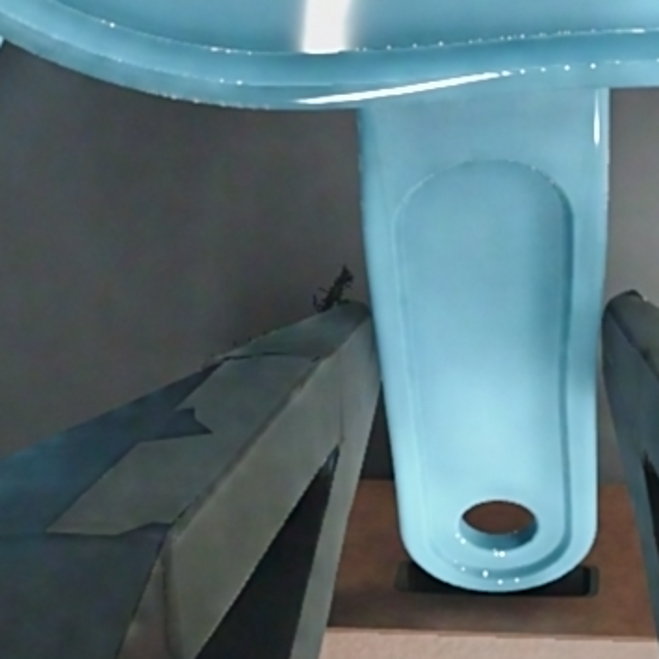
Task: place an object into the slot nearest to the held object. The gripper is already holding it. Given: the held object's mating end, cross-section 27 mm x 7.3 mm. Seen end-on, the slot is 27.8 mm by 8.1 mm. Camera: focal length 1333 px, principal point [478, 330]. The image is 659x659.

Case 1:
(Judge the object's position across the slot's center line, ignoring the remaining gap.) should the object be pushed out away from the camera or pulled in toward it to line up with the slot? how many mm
pushed out away from the camera, 4.0 mm

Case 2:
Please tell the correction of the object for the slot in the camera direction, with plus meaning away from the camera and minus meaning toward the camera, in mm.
+4.0 mm

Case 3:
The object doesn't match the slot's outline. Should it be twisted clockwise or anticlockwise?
clockwise

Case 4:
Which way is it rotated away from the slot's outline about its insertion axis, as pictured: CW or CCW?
CCW

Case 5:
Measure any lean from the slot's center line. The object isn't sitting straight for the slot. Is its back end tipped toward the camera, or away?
Toward
